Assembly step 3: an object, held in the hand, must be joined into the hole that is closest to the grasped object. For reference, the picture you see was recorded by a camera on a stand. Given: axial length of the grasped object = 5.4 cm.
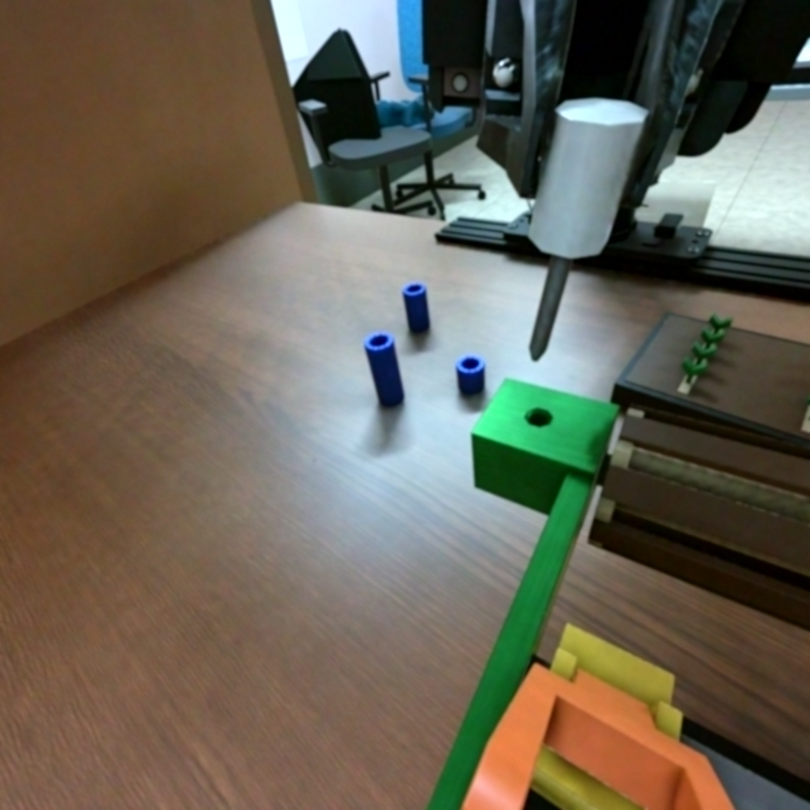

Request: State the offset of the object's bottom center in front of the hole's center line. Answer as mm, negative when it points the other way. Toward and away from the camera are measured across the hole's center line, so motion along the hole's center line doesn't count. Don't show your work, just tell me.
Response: 5.8

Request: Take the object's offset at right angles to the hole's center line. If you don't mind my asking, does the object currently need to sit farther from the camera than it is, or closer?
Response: farther

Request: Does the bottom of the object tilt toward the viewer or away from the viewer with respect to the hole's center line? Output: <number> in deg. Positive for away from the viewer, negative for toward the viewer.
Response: 2
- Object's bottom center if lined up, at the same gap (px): (544, 346)
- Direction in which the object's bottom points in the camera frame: [0.02, 0.67, 0.74]
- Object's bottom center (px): (534, 360)
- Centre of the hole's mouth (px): (538, 417)
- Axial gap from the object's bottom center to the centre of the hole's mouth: 26.2 mm
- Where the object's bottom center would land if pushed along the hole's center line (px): (529, 430)
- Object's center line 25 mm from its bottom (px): (558, 271)
